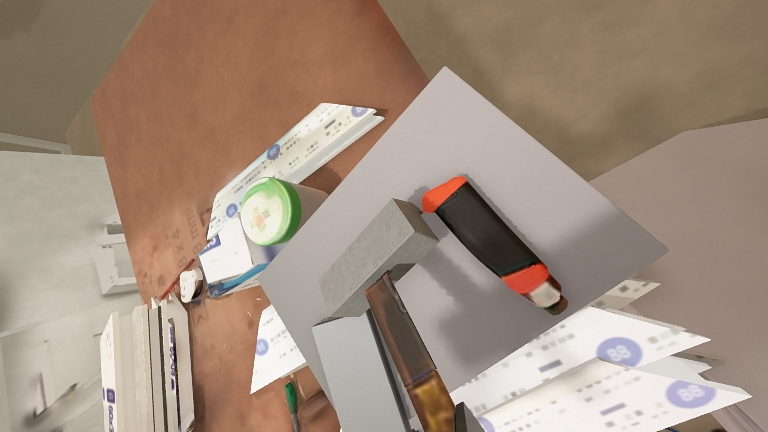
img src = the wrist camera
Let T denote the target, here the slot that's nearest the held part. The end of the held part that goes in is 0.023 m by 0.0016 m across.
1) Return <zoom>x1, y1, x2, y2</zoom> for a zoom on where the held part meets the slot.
<zoom>260, 232, 460, 432</zoom>
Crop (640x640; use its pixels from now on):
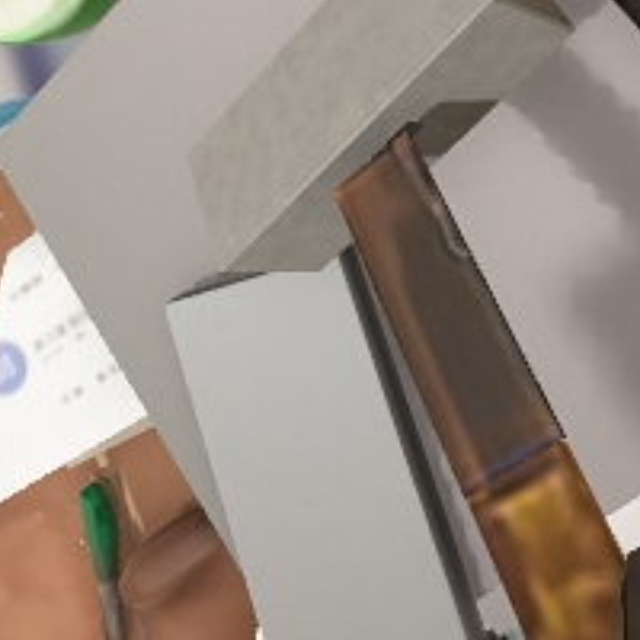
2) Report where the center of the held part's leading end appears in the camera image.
[370, 161]
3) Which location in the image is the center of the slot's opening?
[380, 159]
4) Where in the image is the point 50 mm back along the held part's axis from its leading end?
[480, 395]
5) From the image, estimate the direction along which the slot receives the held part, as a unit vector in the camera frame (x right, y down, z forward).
[-0.40, -0.65, 0.65]
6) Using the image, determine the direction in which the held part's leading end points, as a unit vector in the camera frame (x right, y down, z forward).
[-0.42, -0.71, 0.57]
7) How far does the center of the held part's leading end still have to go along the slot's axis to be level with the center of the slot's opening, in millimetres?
7 mm
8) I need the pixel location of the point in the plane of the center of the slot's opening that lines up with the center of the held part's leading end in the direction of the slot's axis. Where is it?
[358, 135]
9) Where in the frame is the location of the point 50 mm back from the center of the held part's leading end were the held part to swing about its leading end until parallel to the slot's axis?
[475, 392]
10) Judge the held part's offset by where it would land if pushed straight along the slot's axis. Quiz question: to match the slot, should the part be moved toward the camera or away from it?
Away from it
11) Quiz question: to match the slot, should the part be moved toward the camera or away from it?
Away from it
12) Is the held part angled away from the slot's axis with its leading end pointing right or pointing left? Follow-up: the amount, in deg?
Left, 1°
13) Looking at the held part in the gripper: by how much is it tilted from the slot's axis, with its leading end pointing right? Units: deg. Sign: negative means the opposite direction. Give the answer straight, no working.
-1
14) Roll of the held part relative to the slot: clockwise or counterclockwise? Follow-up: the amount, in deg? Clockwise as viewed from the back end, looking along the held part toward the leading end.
Clockwise, 6°
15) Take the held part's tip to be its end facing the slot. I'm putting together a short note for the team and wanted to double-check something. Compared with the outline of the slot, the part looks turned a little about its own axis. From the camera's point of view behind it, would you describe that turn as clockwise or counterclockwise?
Clockwise
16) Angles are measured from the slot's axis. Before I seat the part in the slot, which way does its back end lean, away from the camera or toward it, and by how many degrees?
Away from the camera, by 6 degrees.
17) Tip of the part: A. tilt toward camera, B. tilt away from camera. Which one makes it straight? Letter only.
B
